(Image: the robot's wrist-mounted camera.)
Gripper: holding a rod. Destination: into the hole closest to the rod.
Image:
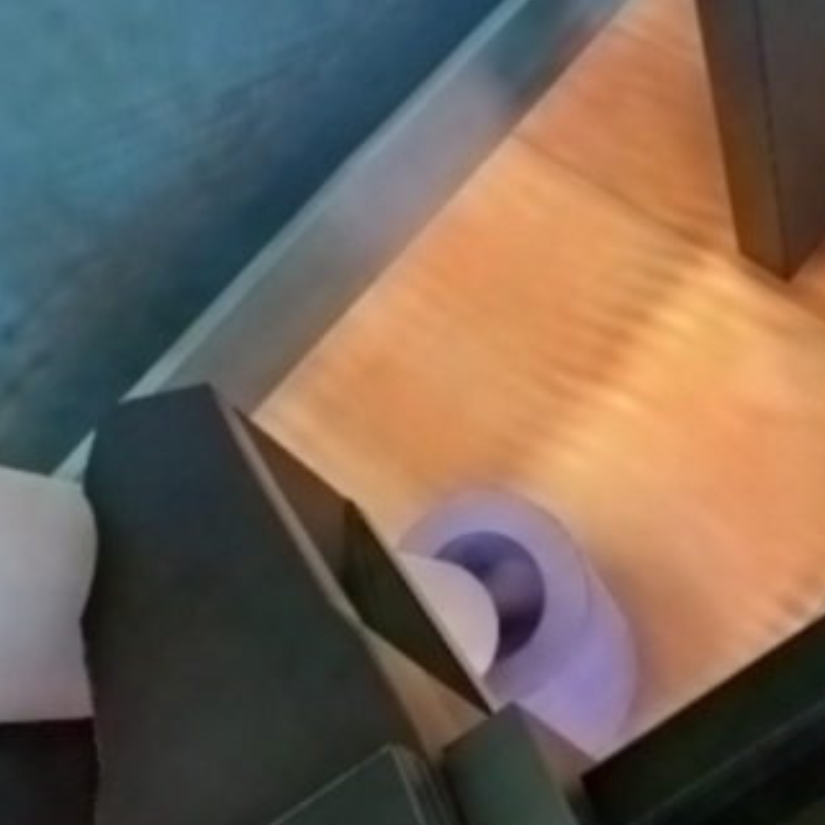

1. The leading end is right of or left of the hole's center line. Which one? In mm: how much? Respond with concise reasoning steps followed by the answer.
Leading end at (438, 627), hole at (481, 595)
Gap along the axis ≈ 4.3 mm
Pushed straight in, it lands at (448, 637)
Its miss has a component of 35.4 px left
Scale that way ≈ 7.77 px/mm
Offset = 35.4 / 7.77 = 4.6 mm
So: 4.6 mm left
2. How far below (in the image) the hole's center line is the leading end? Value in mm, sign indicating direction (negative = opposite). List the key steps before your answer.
Leading end at (438, 627), hole at (481, 595)
Gap along the axis ≈ 4.3 mm
Pushed straight in, it lands at (448, 637)
Its miss has a component of 37.4 px down in the image
Scale that way ≈ 8.22 px/mm
Offset = 37.4 / 8.22 = 4.5 mm
So: +4.5
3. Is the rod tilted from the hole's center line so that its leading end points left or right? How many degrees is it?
2° right
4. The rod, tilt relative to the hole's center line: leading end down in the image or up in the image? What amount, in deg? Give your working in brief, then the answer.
Leading end at (438, 627)
50 mm back along its center line: (274, 614)
If it were straight, that would be at (287, 476)
The difference has a component of 129.4 px down in the image
At about 10.59 px/mm, that's 129.4 / 10.59 = 12.2 mm
Its top leans asin(12.2 / 50) = 14° that way, so its leading end points up in the image
So: 14° up
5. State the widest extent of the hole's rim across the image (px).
134
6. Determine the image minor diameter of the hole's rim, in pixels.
125
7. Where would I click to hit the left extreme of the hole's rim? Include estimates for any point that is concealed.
(418, 603)
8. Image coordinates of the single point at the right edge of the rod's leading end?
(498, 620)
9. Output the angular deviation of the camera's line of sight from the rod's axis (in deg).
17
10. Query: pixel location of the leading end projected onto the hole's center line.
(471, 585)
